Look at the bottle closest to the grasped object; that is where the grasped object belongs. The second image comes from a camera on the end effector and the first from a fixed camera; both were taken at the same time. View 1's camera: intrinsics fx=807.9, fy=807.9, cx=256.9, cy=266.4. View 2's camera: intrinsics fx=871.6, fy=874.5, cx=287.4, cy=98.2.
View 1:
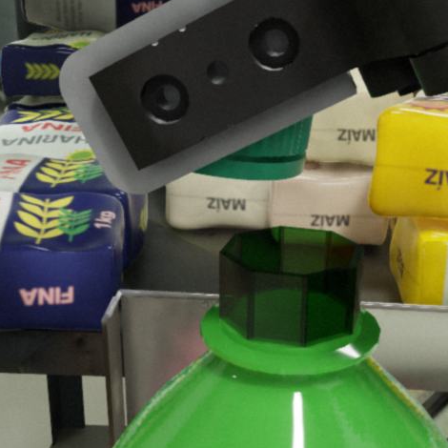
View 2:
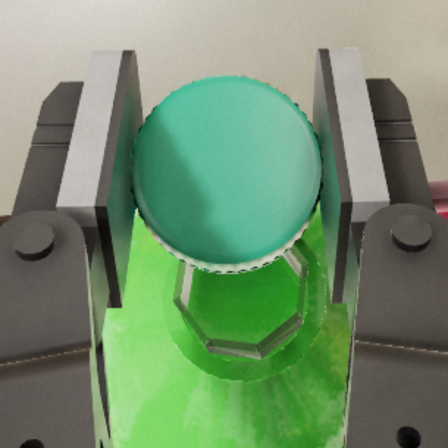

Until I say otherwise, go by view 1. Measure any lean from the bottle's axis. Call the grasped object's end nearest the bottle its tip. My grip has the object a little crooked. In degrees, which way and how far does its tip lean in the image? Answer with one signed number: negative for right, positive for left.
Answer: 9°

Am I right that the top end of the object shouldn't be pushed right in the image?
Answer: Yes

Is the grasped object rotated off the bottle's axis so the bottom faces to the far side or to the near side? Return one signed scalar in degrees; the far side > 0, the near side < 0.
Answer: -1

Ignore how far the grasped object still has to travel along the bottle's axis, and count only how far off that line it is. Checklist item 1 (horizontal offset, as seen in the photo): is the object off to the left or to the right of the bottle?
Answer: Left

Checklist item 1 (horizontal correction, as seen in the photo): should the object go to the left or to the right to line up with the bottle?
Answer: Right

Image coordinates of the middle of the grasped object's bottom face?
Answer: (212, 153)

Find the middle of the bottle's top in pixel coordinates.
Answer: (292, 249)

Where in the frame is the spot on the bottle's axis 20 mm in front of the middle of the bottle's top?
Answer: (296, 138)

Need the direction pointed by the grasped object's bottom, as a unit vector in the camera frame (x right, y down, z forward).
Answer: [-0.17, 0.92, 0.35]

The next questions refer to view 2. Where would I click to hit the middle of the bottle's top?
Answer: (241, 281)

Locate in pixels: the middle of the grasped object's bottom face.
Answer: (228, 181)

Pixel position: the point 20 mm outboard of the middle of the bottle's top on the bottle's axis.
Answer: (236, 259)

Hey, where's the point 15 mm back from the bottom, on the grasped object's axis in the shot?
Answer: (227, 168)

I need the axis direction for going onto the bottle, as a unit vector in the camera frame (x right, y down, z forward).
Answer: [-0.01, 0.38, 0.93]

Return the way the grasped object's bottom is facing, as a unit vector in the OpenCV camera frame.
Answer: [-0.05, 0.23, 0.97]

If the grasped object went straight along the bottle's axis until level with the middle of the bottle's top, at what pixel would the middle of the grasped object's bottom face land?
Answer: (233, 207)

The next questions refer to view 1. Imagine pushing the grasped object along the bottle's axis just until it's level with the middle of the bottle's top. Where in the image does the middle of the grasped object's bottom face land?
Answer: (212, 248)
